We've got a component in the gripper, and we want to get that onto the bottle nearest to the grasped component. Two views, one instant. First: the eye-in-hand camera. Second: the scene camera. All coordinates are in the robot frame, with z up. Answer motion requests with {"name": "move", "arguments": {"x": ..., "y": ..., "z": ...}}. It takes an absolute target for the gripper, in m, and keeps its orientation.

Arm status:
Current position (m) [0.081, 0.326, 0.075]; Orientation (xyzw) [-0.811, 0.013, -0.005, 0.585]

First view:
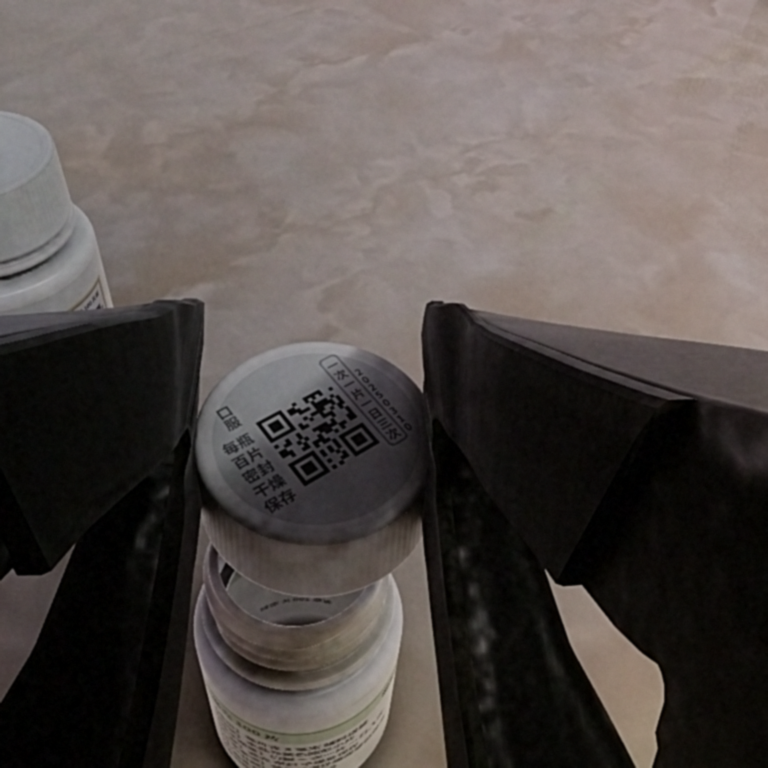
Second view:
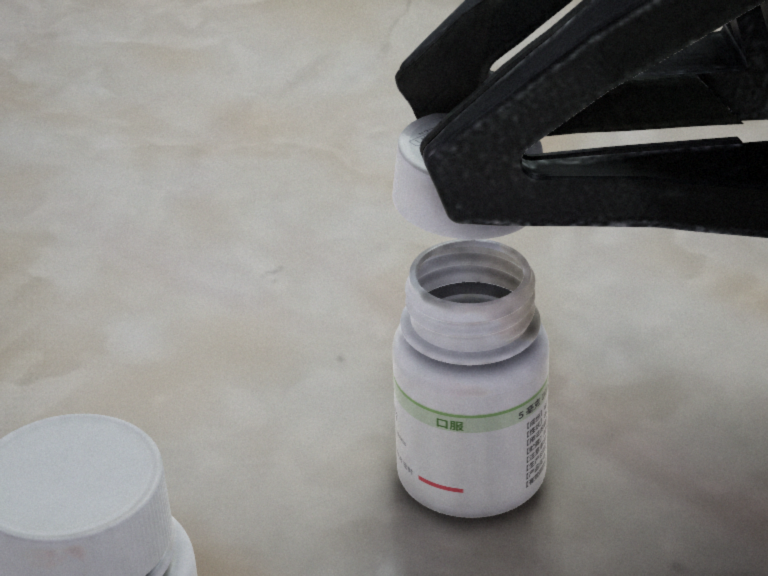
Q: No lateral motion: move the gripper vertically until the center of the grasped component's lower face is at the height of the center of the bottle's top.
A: {"name": "move", "arguments": {"x": 0.081, "y": 0.326, "z": 0.061}}
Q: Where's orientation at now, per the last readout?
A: [-0.811, 0.013, -0.005, 0.585]
